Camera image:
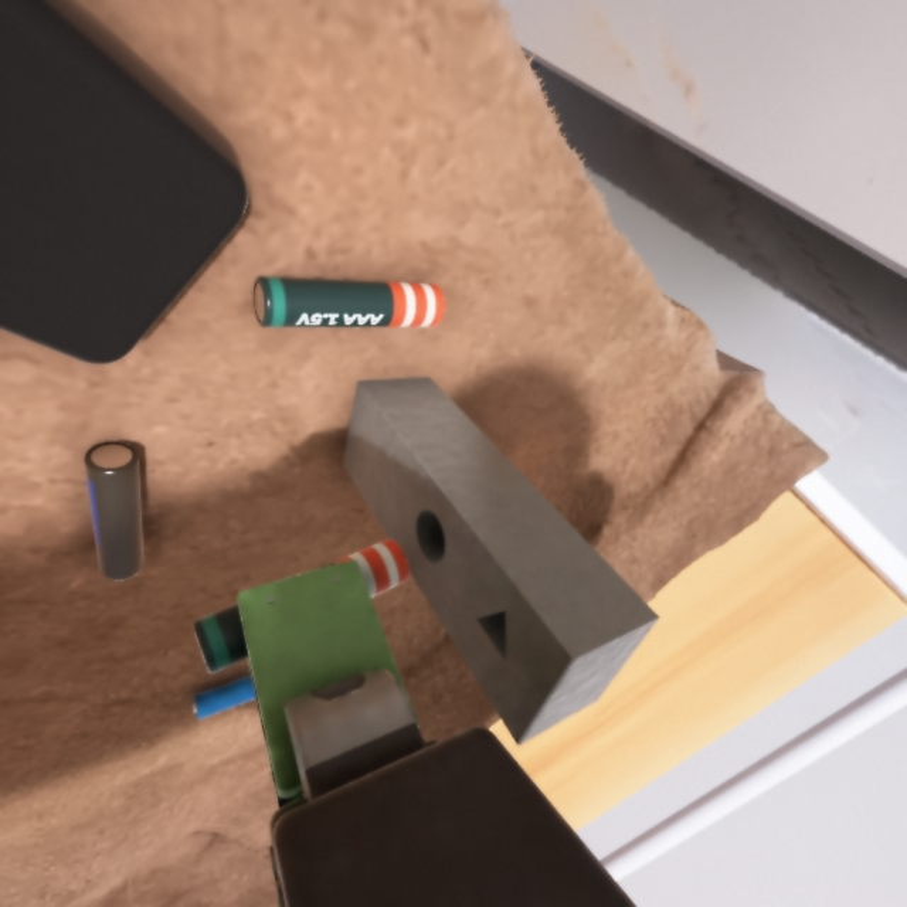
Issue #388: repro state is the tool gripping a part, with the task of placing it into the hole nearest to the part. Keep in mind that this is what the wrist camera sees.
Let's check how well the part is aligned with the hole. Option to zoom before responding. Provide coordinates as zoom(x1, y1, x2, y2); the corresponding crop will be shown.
zoom(320, 460, 480, 620)
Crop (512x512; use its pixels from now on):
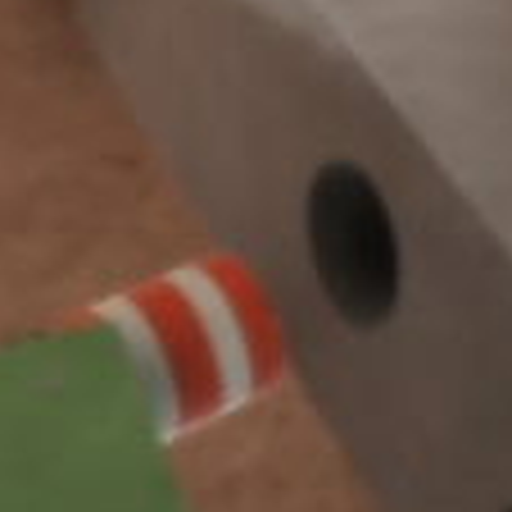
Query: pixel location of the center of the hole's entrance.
(351, 245)
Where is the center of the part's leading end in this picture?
(262, 313)
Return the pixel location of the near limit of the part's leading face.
(290, 308)
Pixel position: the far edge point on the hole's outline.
(311, 256)
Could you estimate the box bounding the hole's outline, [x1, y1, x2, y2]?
[307, 159, 399, 331]
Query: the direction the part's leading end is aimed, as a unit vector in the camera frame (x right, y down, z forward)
[0.81, -0.28, 0.52]
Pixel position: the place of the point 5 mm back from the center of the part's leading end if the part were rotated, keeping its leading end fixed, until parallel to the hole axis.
(200, 330)
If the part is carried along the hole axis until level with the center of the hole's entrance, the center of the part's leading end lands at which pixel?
(341, 292)
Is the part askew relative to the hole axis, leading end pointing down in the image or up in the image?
up
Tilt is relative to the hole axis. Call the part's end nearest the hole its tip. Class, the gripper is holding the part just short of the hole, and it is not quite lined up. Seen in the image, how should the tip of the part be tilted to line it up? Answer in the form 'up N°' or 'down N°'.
down 9°
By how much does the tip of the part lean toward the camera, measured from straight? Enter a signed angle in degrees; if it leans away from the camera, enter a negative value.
4°
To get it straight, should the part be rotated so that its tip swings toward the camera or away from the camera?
Away from the camera
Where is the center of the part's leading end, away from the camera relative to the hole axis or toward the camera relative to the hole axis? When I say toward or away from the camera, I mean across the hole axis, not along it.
away
